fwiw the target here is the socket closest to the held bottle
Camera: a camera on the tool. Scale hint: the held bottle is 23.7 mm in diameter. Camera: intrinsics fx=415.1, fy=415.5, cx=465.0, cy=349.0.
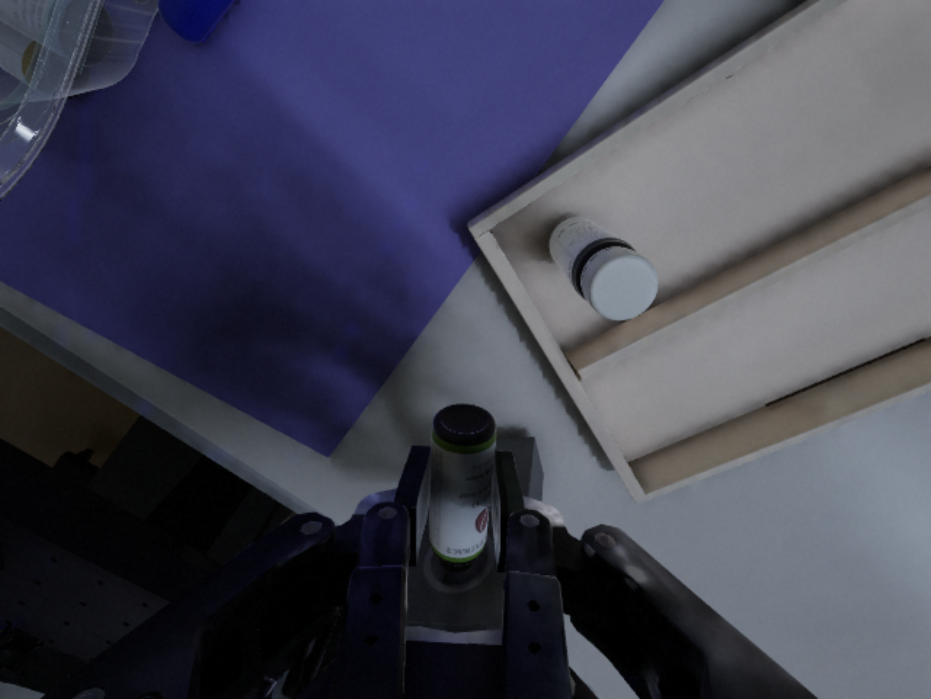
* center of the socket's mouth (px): [459, 557]
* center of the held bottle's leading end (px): [456, 555]
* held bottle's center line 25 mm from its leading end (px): [459, 512]
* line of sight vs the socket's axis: 41°
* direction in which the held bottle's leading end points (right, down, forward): [-0.05, 0.90, 0.42]
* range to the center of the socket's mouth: 20.2 cm
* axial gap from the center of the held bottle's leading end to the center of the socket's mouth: 4 mm
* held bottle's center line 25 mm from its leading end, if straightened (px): [440, 513]
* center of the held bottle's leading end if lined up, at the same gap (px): [456, 551]
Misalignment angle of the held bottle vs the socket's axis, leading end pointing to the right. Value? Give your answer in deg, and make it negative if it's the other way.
-17
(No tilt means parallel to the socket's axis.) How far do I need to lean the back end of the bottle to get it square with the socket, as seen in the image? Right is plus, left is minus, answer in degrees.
-17°
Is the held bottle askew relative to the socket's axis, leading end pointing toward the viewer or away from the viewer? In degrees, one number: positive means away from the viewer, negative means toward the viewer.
6
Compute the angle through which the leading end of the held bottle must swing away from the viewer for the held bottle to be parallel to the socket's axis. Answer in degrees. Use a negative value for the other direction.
-6
